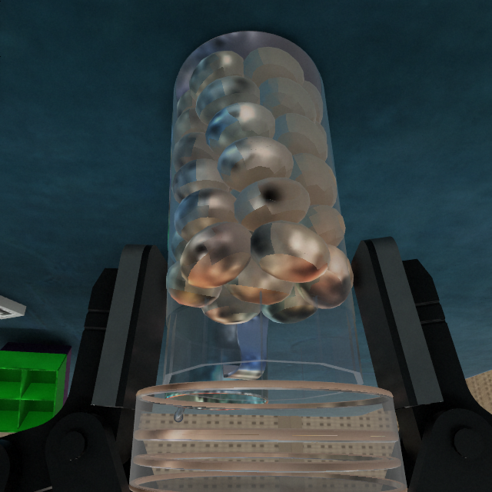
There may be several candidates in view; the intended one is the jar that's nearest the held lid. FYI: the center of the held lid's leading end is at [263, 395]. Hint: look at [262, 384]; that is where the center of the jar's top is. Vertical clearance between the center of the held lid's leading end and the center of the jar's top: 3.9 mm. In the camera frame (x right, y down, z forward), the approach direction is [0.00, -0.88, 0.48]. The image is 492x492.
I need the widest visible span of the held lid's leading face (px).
256 px
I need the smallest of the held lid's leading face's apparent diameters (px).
25 px
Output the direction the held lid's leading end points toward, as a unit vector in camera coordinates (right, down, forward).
[0.01, -0.91, 0.41]
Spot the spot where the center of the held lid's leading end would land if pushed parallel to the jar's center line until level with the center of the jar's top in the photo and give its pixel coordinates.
[262, 377]
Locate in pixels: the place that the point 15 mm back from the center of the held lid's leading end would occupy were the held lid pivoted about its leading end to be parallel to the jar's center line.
[264, 471]
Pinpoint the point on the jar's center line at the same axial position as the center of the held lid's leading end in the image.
[262, 401]
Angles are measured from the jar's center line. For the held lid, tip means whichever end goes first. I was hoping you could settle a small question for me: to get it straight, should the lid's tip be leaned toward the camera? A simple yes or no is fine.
No
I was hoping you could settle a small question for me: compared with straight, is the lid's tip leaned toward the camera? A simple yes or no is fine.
Yes
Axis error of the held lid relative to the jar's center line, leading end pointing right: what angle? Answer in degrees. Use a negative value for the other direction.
1
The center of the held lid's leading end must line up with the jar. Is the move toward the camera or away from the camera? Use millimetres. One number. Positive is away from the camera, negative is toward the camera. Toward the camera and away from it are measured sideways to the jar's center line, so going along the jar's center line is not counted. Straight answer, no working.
8.6
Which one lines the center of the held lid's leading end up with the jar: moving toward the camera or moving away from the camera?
away
